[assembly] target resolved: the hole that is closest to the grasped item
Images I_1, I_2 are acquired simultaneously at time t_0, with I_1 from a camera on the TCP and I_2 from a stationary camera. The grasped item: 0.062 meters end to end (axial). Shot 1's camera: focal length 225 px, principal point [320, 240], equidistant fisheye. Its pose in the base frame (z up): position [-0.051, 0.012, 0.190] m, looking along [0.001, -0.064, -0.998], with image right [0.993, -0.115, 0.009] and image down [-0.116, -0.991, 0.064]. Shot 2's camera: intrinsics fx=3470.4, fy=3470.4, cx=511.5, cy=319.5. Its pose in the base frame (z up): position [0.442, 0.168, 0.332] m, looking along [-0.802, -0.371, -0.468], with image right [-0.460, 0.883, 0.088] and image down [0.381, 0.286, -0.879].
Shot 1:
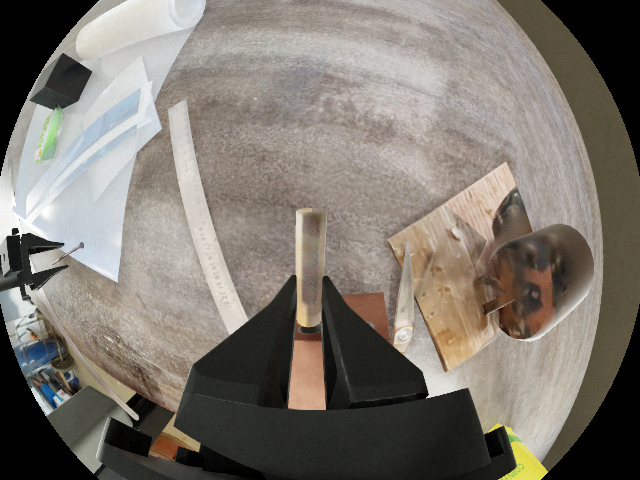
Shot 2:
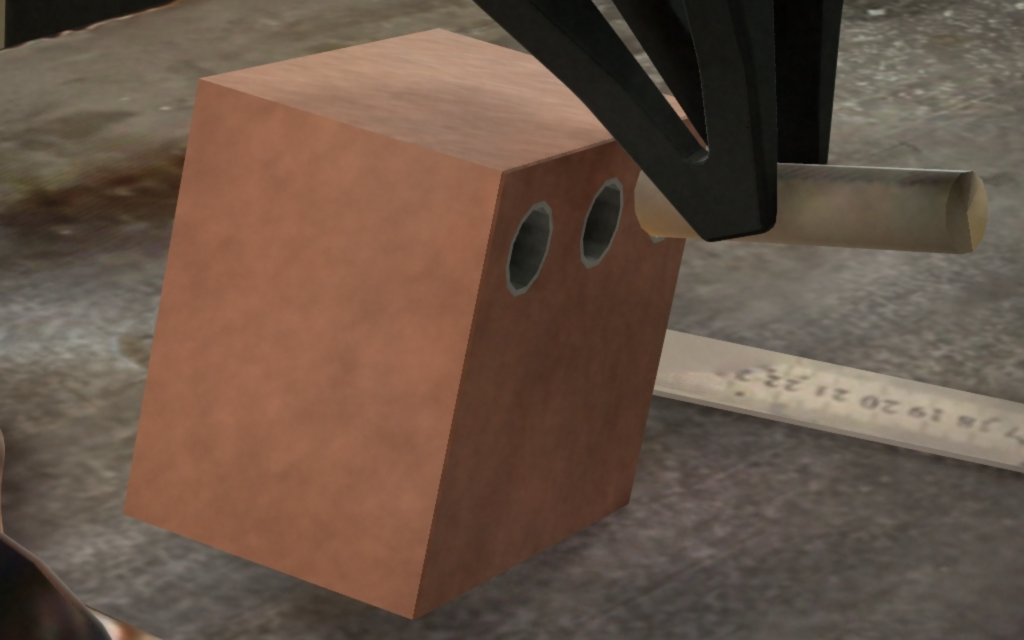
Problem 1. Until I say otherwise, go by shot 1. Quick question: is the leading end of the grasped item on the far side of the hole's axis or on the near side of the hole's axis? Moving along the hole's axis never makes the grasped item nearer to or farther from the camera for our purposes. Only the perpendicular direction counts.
Near side

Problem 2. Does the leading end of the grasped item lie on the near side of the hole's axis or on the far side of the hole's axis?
Near side

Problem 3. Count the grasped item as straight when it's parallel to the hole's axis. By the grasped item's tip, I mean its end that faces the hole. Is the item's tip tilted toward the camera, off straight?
No.

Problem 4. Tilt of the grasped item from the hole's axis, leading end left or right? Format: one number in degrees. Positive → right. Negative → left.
-7

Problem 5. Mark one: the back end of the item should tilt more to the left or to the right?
left

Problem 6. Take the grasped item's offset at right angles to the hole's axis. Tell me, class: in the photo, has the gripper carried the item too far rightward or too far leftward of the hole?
It has carried it too far leftward.

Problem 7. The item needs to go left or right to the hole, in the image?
Right
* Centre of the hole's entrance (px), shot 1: [311, 328]
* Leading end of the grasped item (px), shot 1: [308, 319]
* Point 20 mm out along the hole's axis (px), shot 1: [307, 298]
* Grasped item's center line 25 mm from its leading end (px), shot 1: [309, 282]
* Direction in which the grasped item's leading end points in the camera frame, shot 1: [-0.04, 0.93, 0.36]
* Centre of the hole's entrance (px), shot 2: [601, 222]
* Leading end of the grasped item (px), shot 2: [657, 196]
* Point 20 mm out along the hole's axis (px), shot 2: [704, 254]
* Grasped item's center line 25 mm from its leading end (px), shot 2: [777, 202]
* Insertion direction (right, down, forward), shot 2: [-0.88, -0.29, 0.37]
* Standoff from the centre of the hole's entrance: 9.8 mm
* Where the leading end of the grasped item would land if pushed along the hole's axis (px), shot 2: [606, 181]
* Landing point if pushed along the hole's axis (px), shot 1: [310, 334]

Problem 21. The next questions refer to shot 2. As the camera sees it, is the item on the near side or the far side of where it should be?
the near side

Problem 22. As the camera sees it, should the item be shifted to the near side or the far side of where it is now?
the far side
